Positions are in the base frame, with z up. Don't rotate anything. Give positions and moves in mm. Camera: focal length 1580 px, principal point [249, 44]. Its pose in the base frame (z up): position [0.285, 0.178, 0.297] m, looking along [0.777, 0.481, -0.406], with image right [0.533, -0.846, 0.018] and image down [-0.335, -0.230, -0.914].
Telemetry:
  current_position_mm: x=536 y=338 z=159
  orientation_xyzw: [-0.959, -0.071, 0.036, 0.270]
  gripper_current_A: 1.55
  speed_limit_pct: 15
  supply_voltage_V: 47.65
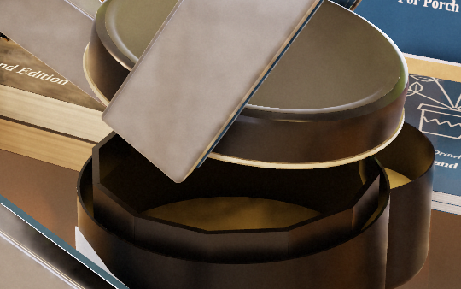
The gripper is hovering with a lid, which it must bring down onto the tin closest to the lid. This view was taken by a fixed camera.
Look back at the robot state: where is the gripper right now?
x=536 y=338 z=159
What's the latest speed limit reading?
15%
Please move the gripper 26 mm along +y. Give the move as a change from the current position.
x=0 y=26 z=0
